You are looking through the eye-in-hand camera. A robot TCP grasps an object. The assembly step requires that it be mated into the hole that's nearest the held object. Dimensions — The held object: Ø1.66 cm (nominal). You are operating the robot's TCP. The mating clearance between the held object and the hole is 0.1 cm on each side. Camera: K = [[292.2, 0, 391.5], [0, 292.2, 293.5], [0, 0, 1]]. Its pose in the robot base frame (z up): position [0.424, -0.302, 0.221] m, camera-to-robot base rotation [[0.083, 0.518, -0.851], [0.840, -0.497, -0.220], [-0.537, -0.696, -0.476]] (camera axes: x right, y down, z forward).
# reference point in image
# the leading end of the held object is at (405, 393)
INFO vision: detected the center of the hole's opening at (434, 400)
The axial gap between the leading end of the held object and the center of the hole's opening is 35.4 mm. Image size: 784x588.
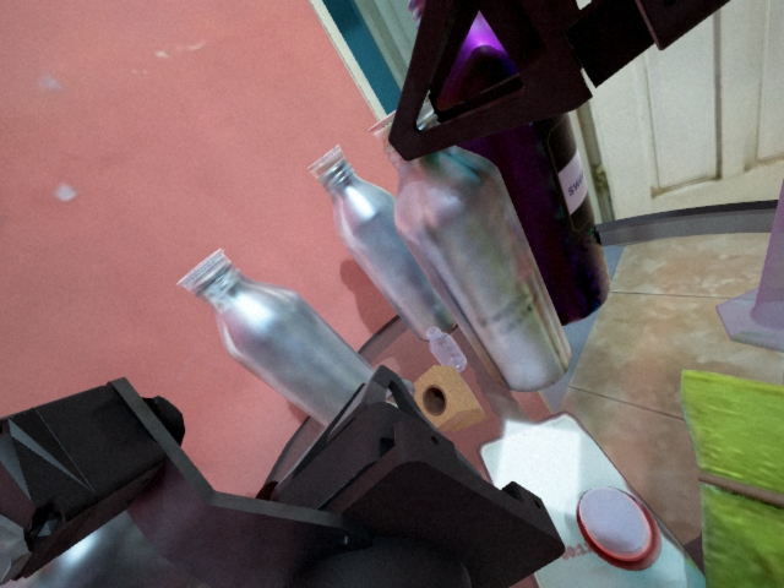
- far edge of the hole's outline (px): (424, 400)
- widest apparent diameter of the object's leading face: 26 px
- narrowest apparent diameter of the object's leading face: 19 px
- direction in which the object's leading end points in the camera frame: [0.62, 0.43, 0.65]
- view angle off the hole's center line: 36°
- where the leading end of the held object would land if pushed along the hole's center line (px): (435, 390)
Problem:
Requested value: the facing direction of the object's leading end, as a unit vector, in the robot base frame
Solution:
[-0.28, 0.17, -0.95]
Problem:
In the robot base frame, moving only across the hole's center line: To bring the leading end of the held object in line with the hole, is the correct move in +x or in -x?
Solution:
+x
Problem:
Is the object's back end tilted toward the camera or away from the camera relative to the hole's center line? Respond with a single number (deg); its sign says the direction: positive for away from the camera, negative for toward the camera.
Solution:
-5
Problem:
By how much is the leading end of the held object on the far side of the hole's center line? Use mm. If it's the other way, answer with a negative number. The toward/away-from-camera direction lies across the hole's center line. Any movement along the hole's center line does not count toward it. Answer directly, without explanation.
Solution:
-2.6
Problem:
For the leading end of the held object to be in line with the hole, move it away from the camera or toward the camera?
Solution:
away
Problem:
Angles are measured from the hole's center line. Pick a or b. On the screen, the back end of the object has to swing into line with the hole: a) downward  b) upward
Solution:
a
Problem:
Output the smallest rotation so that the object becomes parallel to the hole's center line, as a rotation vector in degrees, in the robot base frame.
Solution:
[10, 10, -1]
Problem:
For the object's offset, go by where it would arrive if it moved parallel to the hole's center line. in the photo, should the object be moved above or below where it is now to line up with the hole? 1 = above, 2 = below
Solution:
2
